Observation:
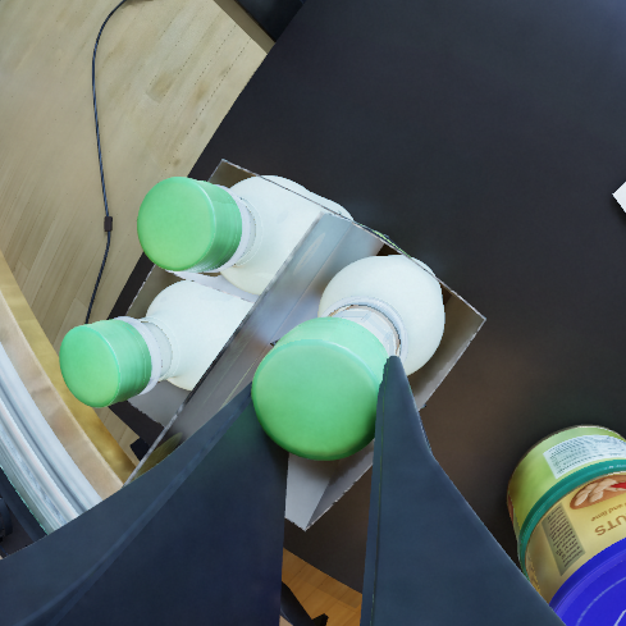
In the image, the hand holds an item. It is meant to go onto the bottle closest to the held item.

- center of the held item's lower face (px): (331, 374)
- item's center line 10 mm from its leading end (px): (322, 391)
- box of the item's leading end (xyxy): [273, 317, 392, 428]
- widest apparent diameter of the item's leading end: 121 px
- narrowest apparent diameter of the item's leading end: 110 px
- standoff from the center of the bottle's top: 13.6 mm
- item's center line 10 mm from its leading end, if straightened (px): (320, 387)
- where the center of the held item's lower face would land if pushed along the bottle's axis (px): (344, 361)
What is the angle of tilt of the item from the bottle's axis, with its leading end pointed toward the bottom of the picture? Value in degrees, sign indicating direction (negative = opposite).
-5
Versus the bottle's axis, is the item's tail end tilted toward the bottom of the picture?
yes
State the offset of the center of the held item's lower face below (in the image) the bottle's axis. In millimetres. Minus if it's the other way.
+1.1
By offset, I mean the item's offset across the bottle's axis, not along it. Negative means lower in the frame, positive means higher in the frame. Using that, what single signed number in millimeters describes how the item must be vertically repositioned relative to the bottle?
+1.1 mm
